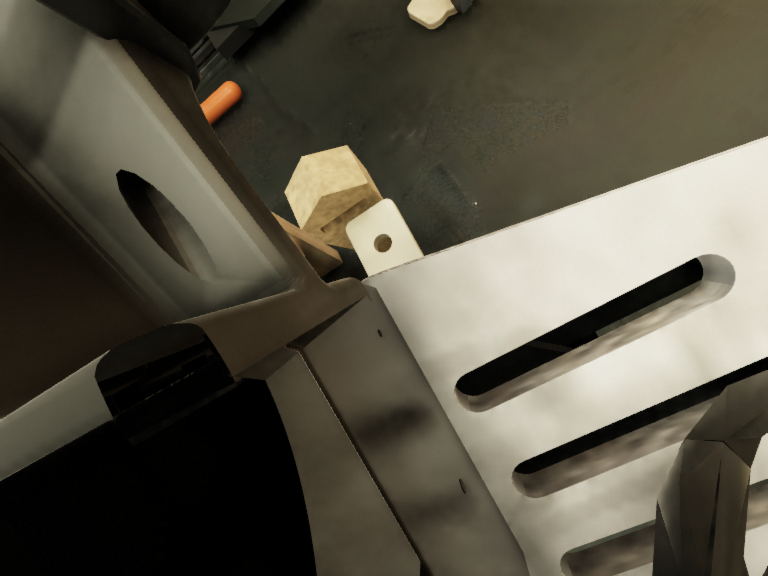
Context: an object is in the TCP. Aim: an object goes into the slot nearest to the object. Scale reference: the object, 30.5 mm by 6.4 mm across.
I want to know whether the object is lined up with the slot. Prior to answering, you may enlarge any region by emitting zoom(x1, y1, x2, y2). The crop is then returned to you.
zoom(300, 150, 430, 280)
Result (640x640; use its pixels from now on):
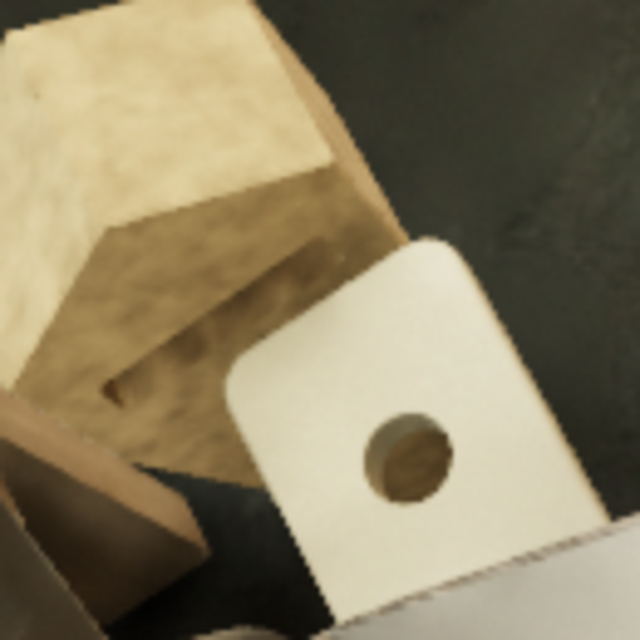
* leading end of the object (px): (332, 304)
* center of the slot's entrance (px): (220, 325)
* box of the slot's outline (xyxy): [94, 232, 346, 411]
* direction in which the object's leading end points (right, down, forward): [-0.44, -0.86, 0.27]
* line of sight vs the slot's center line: 56 deg
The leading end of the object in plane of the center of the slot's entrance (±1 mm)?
no
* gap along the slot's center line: 4.7 mm
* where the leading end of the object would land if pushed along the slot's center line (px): (315, 272)
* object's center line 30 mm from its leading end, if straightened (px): (448, 521)
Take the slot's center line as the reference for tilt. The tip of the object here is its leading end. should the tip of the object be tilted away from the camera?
yes
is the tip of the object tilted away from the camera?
no
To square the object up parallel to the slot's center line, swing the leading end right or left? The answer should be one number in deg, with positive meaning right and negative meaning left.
0
